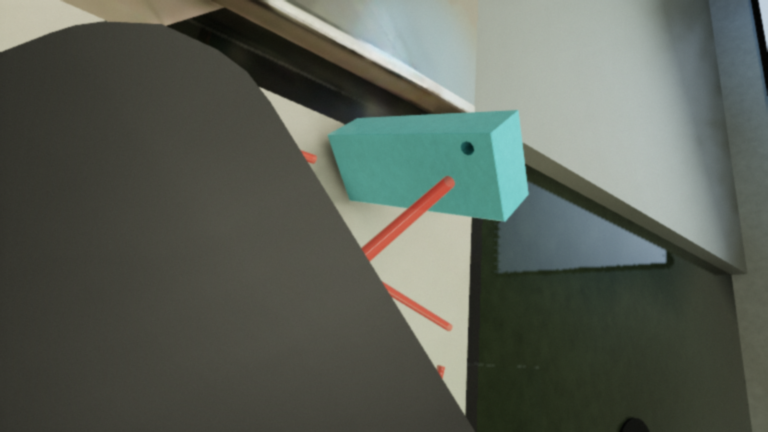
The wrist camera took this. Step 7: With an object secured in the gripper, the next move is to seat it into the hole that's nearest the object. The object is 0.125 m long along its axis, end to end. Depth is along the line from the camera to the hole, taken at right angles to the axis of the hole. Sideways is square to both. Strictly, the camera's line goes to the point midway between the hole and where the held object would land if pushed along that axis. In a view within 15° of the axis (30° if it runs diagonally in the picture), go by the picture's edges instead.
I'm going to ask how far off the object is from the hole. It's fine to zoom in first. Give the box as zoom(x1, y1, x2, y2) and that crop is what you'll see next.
zoom(390, 100, 530, 240)
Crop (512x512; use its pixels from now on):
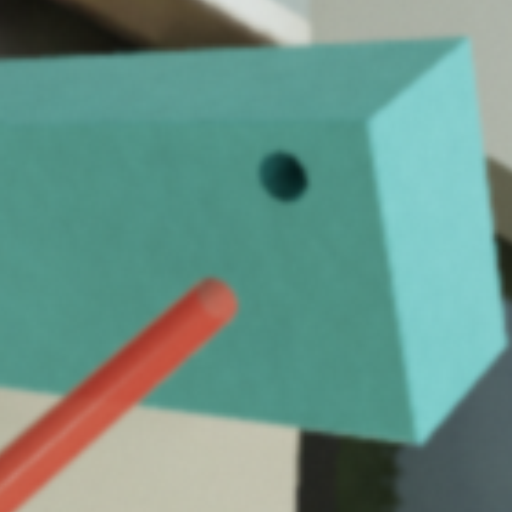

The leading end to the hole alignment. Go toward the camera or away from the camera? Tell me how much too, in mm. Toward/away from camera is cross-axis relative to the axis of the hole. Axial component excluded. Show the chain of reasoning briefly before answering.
Leading end at (216, 298), hole at (282, 177)
Gap along the axis ≈ 27.0 mm
Pushed straight in, it lands at (331, 199)
Its miss has a component of 22.6 px toward the camera
Scale that way ≈ 6.6 px/mm
Offset = 22.6 / 6.6 = 3.4 mm
Answer: Away, 3.4 mm

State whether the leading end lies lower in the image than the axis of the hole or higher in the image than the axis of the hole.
Lower

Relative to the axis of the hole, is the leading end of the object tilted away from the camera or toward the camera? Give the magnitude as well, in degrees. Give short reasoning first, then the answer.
Leading end at (216, 298)
30 mm back along its center line: (48, 445)
If it were straight, that would be at (61, 434)
The difference has a component of 17.4 px away from the camera
At about 6.27 px/mm, that's 17.4 / 6.27 = 2.8 mm
Its rear end leans asin(2.8 / 30) = 5° that way, so its leading end points toward the camera
Answer: Toward, 5°

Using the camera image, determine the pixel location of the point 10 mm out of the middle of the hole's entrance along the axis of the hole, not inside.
(241, 210)

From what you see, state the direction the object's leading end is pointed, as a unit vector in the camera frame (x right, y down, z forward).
[0.65, -0.54, 0.53]

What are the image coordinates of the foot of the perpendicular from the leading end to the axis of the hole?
(165, 273)
